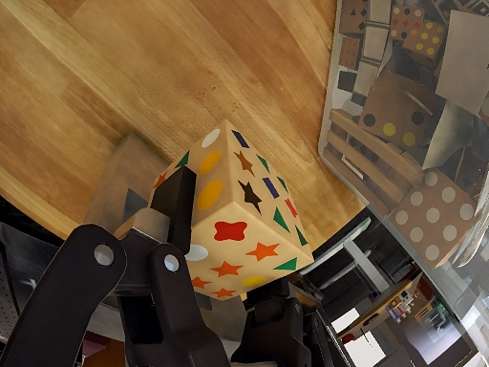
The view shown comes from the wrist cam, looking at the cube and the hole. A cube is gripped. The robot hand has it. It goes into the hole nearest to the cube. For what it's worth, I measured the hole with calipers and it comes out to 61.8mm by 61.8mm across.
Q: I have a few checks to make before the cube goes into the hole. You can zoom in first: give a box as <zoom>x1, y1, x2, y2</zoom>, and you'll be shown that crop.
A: <zoom>80, 107, 340, 367</zoom>
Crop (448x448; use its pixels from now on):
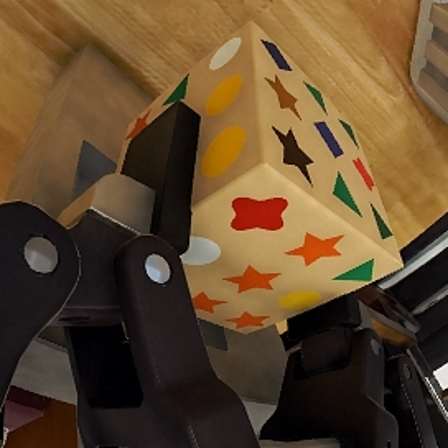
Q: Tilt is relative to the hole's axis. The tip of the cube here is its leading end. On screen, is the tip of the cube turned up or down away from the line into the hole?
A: up
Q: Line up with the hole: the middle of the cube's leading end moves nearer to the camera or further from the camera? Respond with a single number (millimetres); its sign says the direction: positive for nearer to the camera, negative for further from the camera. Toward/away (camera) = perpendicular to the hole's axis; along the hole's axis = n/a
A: 4
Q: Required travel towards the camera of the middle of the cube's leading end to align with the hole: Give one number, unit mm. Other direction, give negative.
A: 4
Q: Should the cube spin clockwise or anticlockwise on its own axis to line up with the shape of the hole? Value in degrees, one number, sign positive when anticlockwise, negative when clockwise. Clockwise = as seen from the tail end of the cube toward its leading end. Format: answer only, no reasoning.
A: 1
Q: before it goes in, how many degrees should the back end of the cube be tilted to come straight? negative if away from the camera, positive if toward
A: -14°
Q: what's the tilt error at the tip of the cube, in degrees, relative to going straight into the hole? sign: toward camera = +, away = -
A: -14°
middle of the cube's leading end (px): (181, 232)
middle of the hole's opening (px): (149, 245)
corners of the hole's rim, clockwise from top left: (83, 137), (199, 222), (230, 352), (59, 282)
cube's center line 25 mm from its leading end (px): (236, 197)
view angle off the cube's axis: 49°
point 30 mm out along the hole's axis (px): (216, 192)
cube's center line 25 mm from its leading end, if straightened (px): (239, 187)
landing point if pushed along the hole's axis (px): (159, 248)
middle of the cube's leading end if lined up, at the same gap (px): (170, 228)
